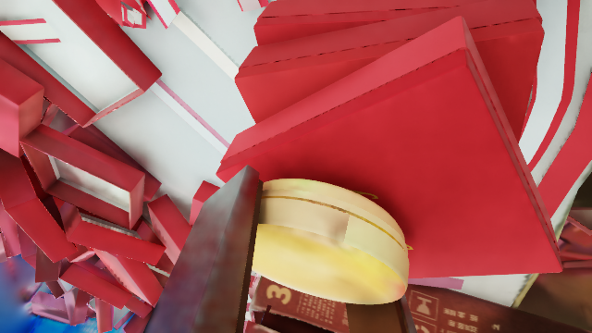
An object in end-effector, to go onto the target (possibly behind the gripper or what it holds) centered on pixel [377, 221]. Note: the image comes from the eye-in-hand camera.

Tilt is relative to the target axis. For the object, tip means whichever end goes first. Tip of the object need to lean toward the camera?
No
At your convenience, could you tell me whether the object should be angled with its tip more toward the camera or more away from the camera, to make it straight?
Away
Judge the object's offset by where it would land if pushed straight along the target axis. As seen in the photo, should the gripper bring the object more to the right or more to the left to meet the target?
It should bring it more to the right.
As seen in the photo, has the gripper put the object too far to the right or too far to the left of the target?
It has put it too far to the left.
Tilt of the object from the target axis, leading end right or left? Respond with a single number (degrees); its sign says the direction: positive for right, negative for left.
+1
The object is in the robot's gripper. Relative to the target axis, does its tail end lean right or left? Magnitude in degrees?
1° left
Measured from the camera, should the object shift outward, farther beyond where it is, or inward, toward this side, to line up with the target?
Outward
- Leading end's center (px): (320, 224)
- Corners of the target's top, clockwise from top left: (212, 174), (468, 62), (565, 274), (342, 282)
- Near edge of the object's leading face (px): (321, 179)
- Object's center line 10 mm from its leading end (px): (313, 250)
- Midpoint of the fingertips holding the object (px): (310, 232)
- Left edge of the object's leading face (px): (246, 206)
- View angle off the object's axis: 65°
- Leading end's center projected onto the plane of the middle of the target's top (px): (325, 207)
